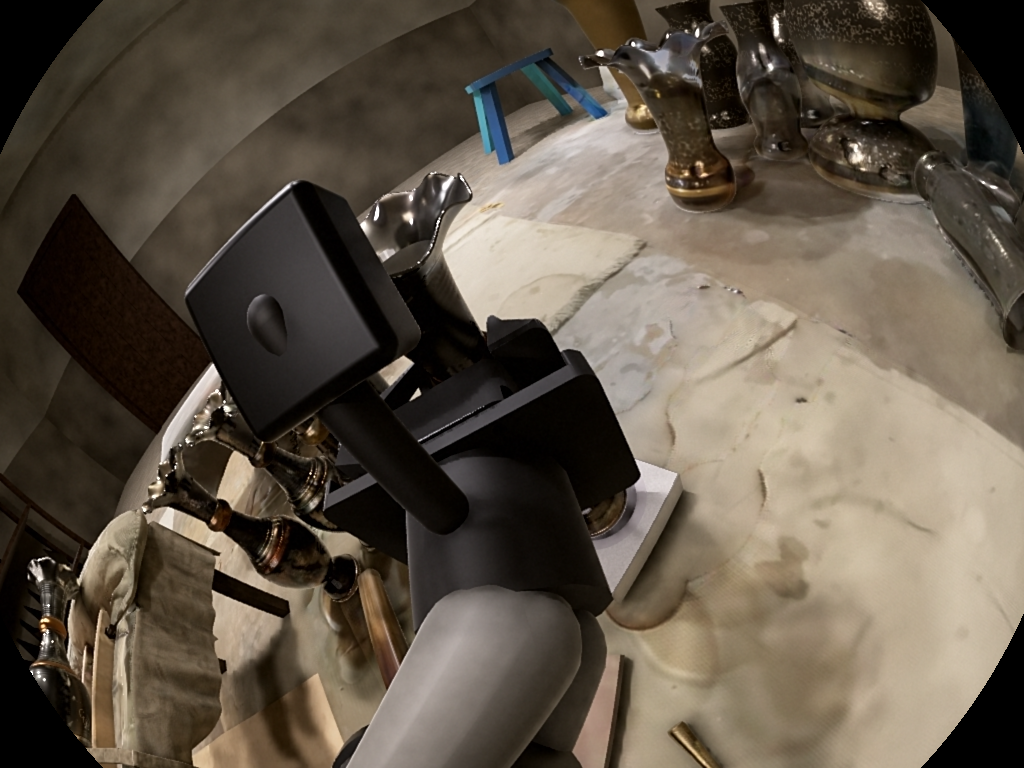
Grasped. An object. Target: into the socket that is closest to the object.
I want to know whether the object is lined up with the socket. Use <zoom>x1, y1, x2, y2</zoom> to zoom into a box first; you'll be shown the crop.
<zoom>310, 230, 720, 640</zoom>
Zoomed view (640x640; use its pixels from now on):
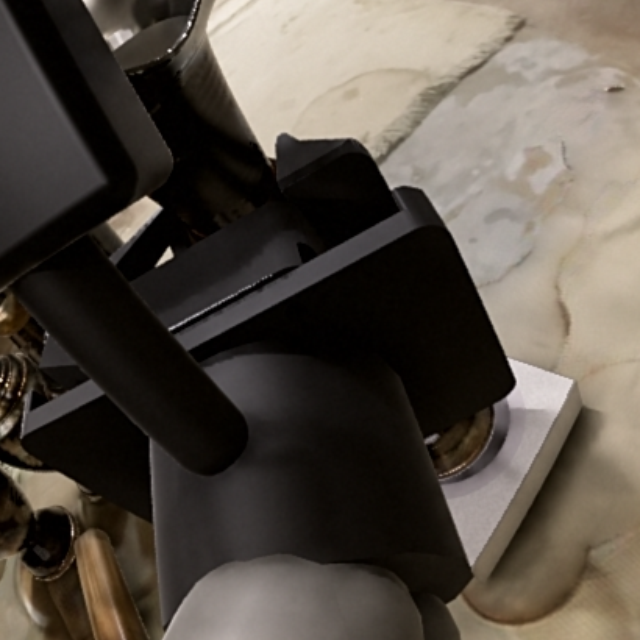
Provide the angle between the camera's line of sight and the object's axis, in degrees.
25
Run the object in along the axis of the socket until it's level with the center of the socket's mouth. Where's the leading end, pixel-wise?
x=440, y=429
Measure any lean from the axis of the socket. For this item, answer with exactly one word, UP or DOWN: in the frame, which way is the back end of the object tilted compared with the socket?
DOWN
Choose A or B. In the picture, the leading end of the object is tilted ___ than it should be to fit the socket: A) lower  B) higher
B
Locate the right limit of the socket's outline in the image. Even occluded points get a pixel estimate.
x=509, y=407
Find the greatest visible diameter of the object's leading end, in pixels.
127
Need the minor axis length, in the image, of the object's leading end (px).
112
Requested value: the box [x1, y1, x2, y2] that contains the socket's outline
[387, 366, 509, 484]
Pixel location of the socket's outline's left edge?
x=387, y=438
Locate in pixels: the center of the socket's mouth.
x=447, y=423
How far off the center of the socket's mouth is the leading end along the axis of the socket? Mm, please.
13.7 mm
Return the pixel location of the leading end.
x=433, y=421
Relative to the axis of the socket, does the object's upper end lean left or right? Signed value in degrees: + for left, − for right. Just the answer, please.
-1
